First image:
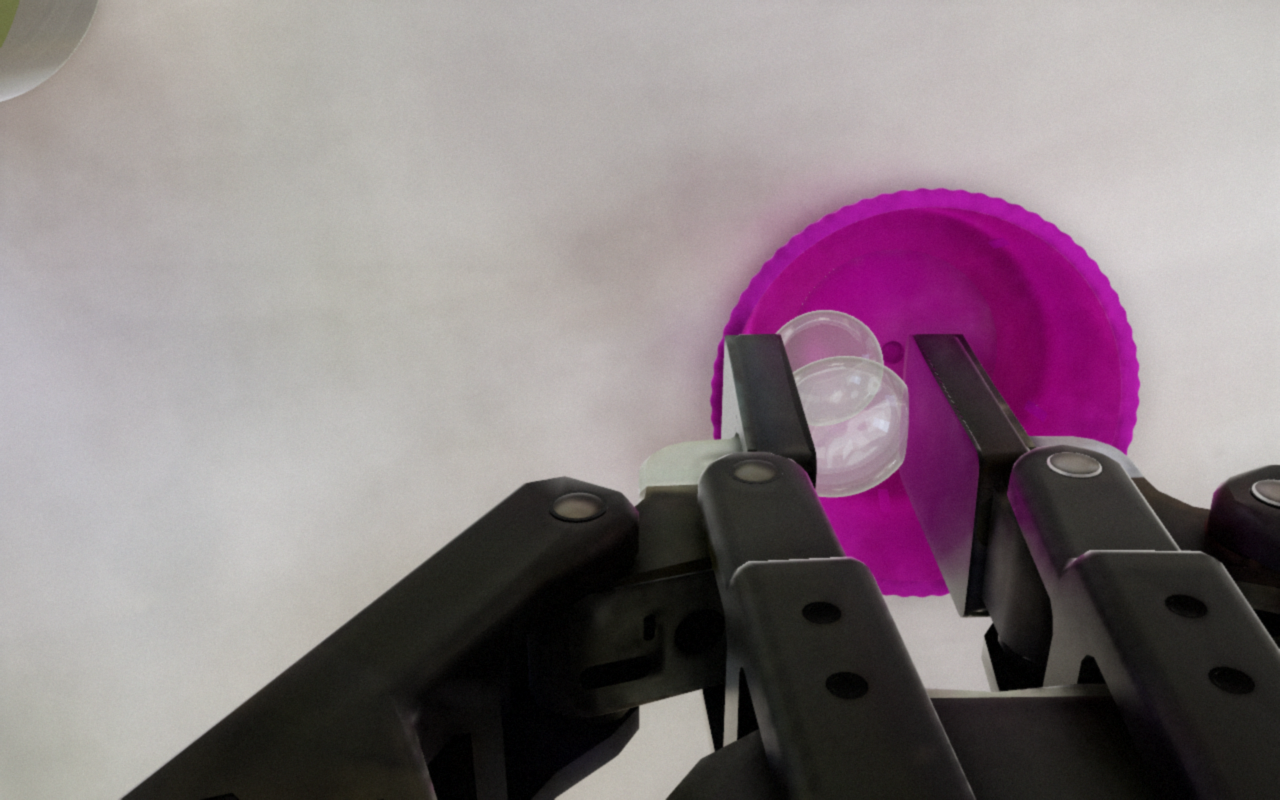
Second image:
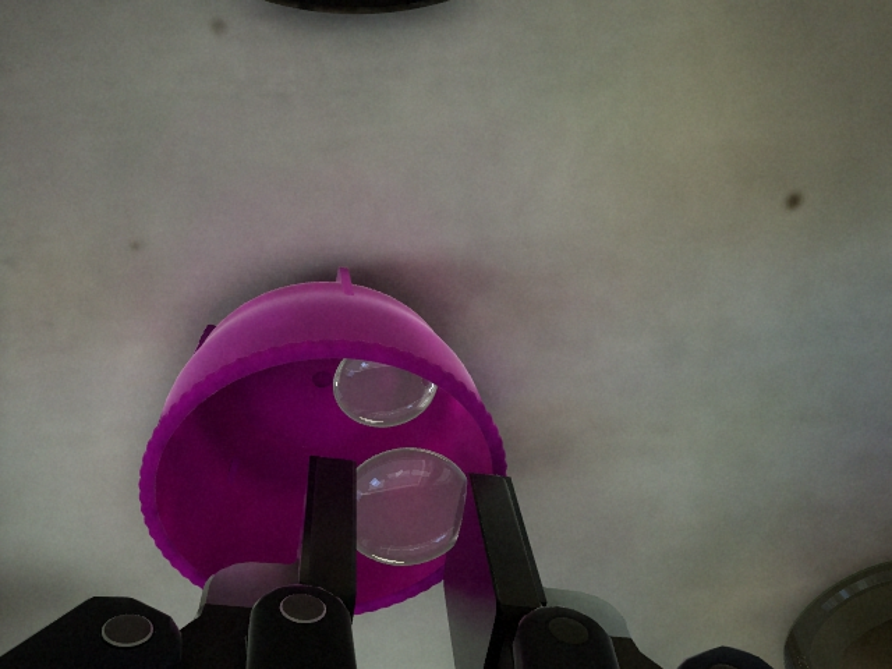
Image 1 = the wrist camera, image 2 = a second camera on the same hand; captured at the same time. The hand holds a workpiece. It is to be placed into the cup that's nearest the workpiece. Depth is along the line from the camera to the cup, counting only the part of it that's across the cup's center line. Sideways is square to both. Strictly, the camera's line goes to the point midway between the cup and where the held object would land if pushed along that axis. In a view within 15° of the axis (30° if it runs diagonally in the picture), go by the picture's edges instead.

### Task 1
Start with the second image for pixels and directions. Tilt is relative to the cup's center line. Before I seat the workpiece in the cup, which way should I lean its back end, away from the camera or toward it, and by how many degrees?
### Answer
Away from the camera, by 11 degrees.
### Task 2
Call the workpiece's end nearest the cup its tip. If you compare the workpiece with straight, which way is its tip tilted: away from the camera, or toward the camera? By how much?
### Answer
Away from the camera, 11 degrees
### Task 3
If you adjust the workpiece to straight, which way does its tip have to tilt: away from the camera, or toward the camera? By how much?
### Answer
Toward the camera, 11 degrees
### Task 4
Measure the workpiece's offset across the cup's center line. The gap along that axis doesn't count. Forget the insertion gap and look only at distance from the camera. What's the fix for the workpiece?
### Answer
Move it toward the camera.
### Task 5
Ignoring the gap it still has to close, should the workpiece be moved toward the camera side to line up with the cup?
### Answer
Yes
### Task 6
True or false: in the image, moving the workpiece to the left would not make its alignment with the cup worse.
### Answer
True
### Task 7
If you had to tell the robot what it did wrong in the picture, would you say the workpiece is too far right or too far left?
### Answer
I'd say it's too far right.
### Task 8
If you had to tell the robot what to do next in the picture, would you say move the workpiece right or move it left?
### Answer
I'd say move it left.
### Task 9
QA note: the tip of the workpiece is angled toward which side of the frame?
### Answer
Right
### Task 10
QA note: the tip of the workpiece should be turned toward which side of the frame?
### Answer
Left
